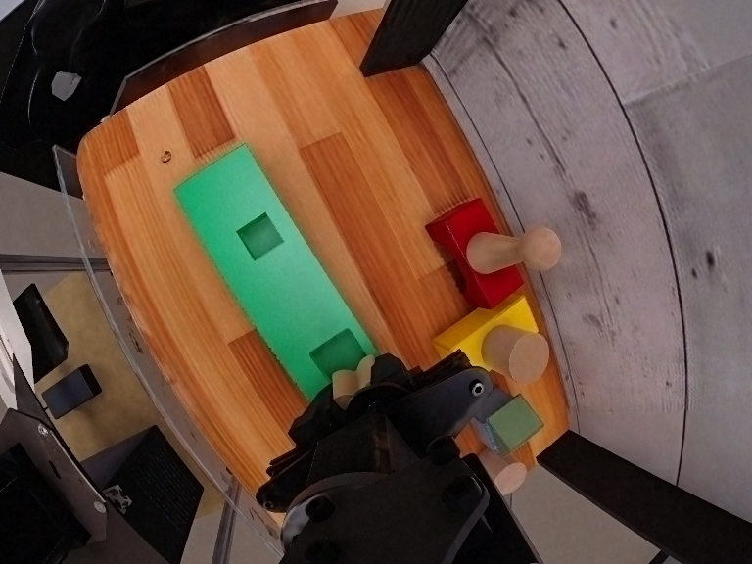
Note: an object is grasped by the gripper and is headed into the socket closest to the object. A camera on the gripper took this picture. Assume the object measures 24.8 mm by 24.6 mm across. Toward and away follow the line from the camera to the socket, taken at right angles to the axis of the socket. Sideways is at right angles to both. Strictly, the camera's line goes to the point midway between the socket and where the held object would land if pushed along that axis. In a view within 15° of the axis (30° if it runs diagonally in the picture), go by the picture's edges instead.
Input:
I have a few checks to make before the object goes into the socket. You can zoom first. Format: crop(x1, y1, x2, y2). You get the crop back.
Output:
crop(270, 290, 460, 480)
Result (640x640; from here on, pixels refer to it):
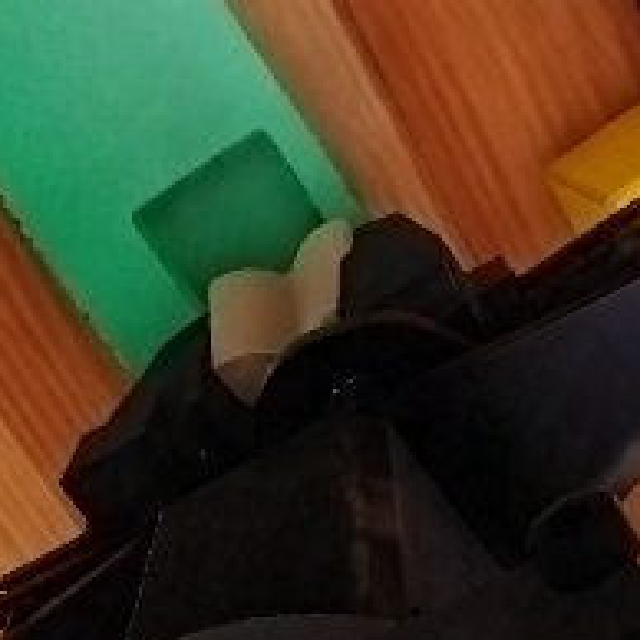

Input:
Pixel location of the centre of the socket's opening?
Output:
(239, 235)

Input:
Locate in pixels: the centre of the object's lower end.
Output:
(309, 307)

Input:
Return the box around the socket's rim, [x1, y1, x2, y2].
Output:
[126, 123, 349, 341]

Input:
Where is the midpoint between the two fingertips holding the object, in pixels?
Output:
(320, 330)

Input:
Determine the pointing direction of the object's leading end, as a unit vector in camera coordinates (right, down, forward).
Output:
[-0.14, -0.22, 0.97]

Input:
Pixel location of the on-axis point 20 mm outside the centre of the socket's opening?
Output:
(258, 271)

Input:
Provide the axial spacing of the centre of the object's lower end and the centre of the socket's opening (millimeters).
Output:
5 mm

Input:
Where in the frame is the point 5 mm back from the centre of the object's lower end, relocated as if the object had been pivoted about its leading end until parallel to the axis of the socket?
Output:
(315, 318)

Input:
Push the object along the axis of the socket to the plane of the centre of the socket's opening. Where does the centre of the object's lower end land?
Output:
(303, 298)

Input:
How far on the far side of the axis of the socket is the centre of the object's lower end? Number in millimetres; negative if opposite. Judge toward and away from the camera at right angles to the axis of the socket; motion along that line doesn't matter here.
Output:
15

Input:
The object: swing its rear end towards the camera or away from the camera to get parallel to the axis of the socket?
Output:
Towards

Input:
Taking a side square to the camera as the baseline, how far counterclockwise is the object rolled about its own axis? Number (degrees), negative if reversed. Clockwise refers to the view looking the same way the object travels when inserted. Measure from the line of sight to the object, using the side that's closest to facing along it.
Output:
18

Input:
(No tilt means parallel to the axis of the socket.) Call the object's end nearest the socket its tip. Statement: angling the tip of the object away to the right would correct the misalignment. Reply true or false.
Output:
false

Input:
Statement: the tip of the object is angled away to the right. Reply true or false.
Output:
true
